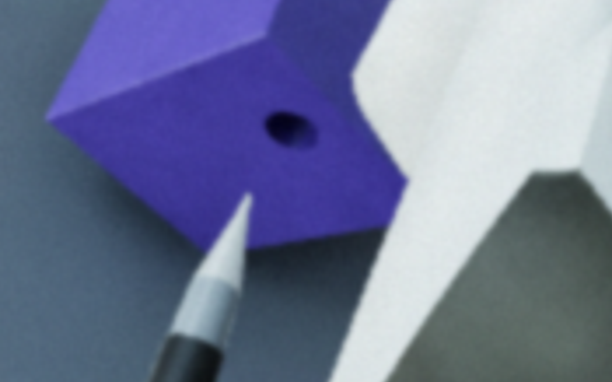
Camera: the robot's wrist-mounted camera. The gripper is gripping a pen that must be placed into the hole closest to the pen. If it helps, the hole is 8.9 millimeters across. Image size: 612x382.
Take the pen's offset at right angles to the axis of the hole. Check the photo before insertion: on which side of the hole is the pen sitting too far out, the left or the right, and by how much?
The left, 2.6 mm

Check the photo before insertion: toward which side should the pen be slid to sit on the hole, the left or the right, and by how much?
The right, 2.6 mm

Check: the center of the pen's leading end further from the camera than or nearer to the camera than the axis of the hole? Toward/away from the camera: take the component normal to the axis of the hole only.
nearer

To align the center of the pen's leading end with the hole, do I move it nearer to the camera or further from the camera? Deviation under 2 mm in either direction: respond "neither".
further

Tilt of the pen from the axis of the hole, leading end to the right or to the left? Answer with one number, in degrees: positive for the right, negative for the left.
-1.0
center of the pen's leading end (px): (249, 195)
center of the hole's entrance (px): (292, 131)
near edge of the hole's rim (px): (298, 115)
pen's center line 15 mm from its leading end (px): (215, 288)
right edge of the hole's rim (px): (319, 141)
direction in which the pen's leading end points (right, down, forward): [0.33, -0.83, 0.44]
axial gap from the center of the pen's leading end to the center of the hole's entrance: 17.2 mm
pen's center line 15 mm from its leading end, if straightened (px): (214, 286)
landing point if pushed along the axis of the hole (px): (284, 102)
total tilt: 2.0 deg
